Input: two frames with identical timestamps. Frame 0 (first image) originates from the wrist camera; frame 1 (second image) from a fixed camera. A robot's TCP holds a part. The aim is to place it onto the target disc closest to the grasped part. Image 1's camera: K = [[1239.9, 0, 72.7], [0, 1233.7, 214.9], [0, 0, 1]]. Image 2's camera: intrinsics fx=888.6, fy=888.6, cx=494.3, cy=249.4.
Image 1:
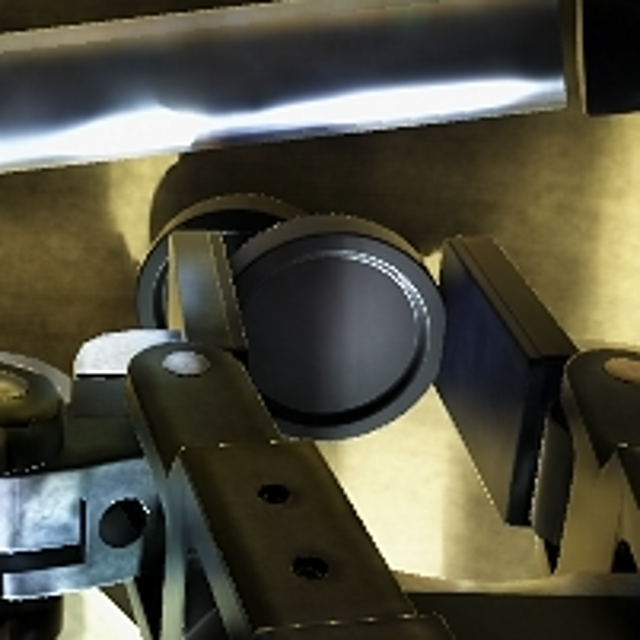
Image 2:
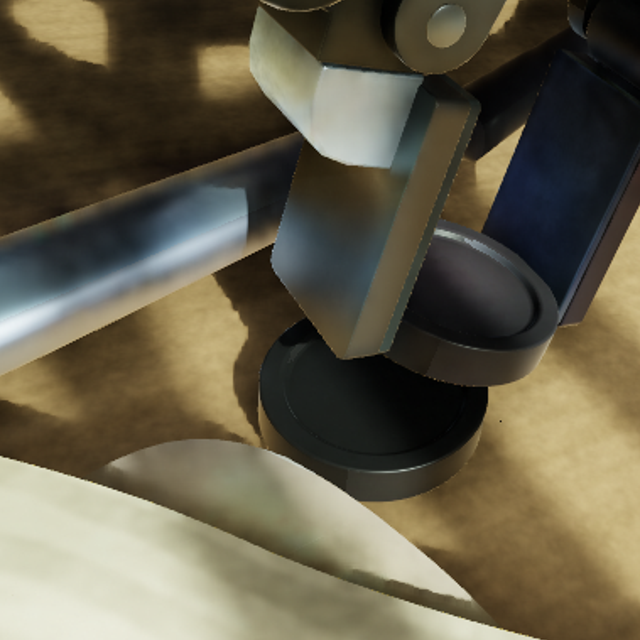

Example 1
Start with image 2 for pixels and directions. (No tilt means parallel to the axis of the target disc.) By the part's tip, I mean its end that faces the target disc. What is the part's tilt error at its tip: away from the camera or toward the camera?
The tip is off by 8.5° toward the camera.
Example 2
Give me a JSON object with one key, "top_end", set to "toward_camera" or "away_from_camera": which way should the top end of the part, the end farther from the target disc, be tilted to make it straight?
{"top_end": "toward_camera"}
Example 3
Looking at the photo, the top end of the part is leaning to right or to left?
right
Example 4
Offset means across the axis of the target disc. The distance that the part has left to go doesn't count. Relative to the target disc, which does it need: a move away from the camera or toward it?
toward
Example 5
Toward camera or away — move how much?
9 mm toward the camera.
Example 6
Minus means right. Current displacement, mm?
-7 mm
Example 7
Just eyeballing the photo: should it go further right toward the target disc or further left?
It should go further left.
